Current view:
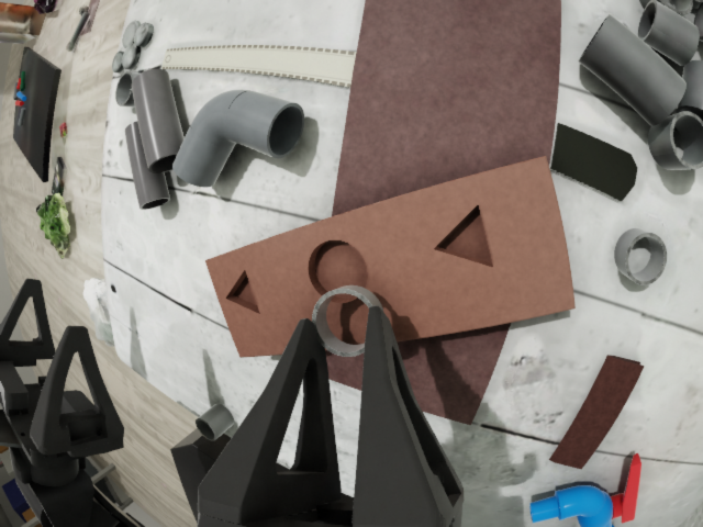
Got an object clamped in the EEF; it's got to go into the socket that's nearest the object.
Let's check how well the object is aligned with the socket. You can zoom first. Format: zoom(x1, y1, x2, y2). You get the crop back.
zoom(270, 210, 460, 400)
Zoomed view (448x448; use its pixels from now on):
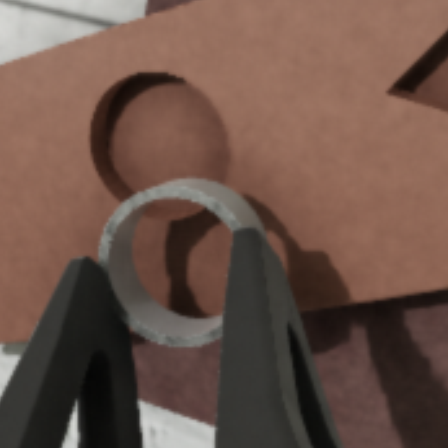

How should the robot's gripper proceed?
Swing the object's tail end 3.4° to the left and 9.9° toward the bottom of the picture, pivoting on its leading end. Move the object 12.1 mm to the left and 15.5 mm toward the top of the picture. Then guide it straight in.

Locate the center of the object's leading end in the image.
(194, 254)

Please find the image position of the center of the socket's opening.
(156, 147)

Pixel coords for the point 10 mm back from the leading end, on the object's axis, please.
(175, 267)

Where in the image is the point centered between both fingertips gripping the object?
(173, 256)

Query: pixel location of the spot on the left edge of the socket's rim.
(89, 140)

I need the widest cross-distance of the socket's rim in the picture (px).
153

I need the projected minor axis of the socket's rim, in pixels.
134

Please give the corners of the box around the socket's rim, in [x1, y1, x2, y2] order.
[89, 71, 228, 220]

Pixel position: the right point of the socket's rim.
(229, 155)

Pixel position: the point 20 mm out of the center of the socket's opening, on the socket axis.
(107, 177)

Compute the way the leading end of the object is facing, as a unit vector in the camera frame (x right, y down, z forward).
[0.31, -0.06, 0.95]

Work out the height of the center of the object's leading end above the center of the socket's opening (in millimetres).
11.2

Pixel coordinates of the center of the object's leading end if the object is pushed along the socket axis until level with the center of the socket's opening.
(216, 232)

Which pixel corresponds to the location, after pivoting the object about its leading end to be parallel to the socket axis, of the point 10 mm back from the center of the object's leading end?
(172, 276)

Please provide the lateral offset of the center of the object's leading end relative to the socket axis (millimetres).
19.7
